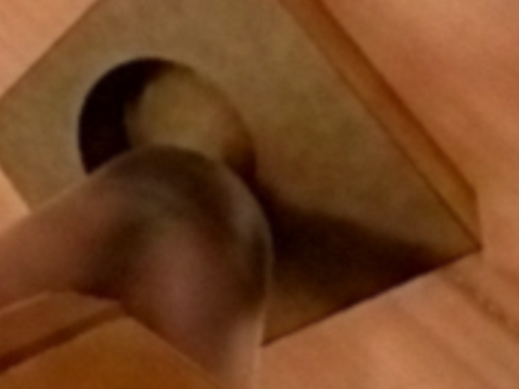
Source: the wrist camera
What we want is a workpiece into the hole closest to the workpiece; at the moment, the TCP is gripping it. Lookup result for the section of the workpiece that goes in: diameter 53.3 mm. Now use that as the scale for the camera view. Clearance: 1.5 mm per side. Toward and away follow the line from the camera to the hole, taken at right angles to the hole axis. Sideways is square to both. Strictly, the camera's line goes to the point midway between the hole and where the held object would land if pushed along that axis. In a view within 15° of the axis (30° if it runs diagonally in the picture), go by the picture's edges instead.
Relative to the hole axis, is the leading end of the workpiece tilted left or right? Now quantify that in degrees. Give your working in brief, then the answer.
Leading end at [177, 232]
20 mm back along its center line: [147, 278]
If it were straight, that would be at [140, 276]
The difference has a component of 6.1 px right
At about 4.72 px/mm, that's 6.1 / 4.72 = 1.3 mm
Its back end leans asin(1.3 / 20) = 4° that way, so its leading end points left
=> Left, 4°
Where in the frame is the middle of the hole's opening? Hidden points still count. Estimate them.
[160, 154]
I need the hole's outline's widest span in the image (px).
199 px
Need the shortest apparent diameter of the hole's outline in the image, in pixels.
163 px
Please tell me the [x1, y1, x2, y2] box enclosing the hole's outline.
[77, 58, 255, 244]
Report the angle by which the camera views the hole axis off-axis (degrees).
34°
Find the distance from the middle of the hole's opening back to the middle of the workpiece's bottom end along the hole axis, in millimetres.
20.1 mm
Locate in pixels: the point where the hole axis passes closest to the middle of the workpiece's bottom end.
[127, 182]
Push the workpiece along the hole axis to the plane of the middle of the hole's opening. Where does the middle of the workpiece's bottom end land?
[206, 197]
